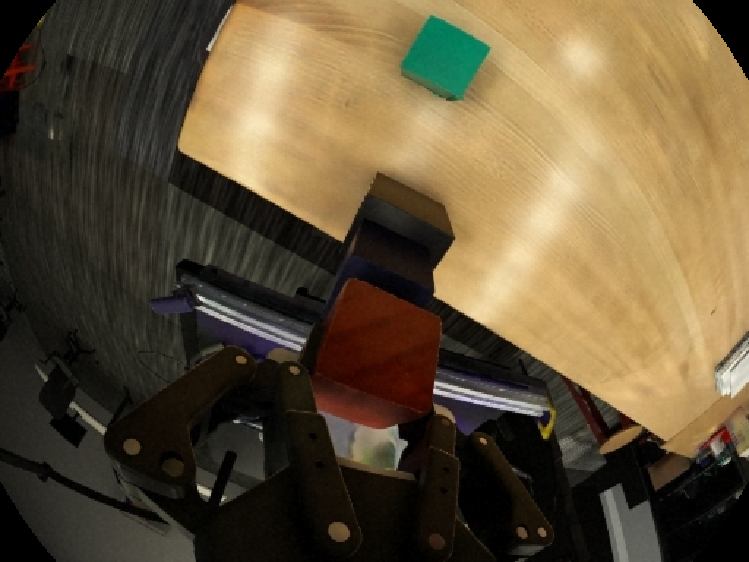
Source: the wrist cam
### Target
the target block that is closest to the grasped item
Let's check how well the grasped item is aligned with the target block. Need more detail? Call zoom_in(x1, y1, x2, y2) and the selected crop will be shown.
zoom_in(230, 220, 500, 490)
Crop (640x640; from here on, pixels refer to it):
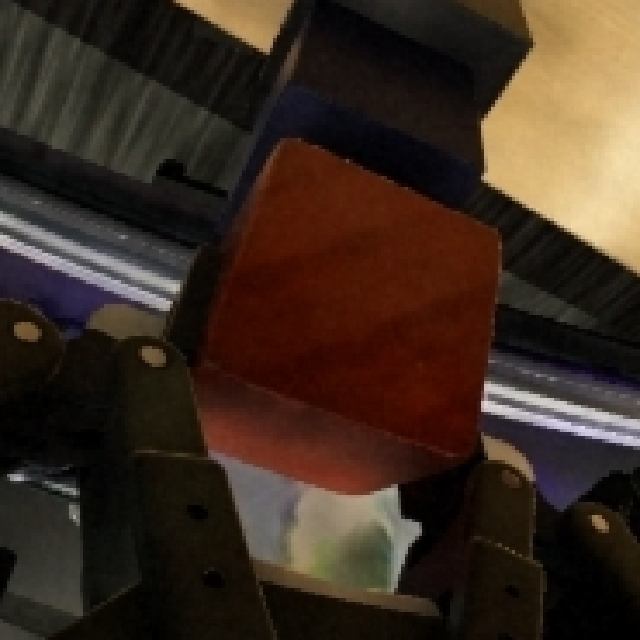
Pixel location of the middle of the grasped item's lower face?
[349, 239]
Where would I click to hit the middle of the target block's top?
[342, 205]
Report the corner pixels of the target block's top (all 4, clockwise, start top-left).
[288, 79], [487, 173], [385, 304], [212, 232]
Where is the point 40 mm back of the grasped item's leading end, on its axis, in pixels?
[305, 403]
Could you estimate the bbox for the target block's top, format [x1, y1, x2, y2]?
[212, 79, 487, 304]
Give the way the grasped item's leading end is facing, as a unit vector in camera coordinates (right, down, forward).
[0.22, -0.73, 0.65]
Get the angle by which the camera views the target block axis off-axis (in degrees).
39°
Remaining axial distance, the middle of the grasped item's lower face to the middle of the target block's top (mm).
10.6 mm
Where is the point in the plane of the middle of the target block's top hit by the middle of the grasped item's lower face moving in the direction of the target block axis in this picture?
[353, 209]
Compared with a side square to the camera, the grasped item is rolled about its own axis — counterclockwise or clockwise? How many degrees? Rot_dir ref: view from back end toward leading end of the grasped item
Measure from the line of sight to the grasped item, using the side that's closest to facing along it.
clockwise, 16°
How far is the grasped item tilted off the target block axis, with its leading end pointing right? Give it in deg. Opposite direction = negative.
6
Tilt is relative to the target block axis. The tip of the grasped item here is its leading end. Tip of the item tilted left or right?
Right
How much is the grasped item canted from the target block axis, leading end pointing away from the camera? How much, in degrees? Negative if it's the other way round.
-15
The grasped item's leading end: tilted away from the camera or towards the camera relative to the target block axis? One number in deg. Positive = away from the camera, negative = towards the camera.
-15
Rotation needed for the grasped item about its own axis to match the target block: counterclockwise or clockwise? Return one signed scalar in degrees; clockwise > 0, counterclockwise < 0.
0
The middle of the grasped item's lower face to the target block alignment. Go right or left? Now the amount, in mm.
left, 2.7 mm
